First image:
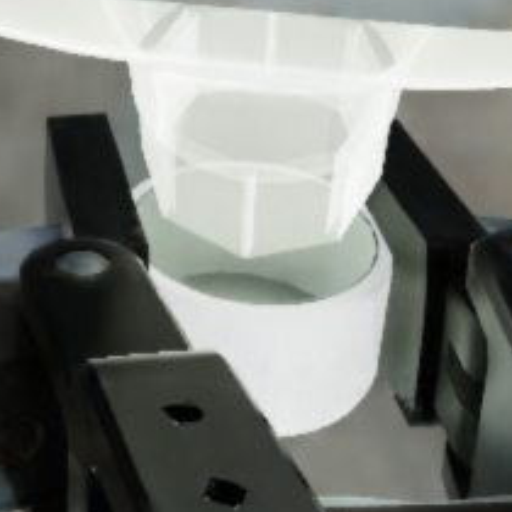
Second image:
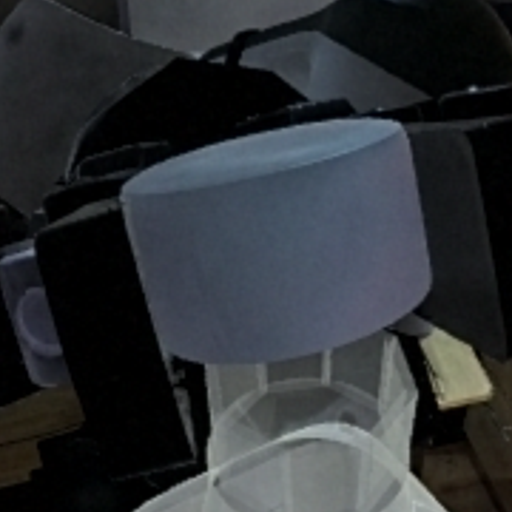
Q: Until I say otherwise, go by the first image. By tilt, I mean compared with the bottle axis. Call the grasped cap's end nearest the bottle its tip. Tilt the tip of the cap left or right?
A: Left
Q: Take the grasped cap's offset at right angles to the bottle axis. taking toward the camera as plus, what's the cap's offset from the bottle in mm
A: +3 mm
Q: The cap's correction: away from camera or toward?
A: Away from the camera.
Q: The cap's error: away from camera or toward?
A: Toward the camera.
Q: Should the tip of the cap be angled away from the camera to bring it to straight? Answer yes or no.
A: no
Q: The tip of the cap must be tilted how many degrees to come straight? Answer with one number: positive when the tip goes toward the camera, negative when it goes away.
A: +23°
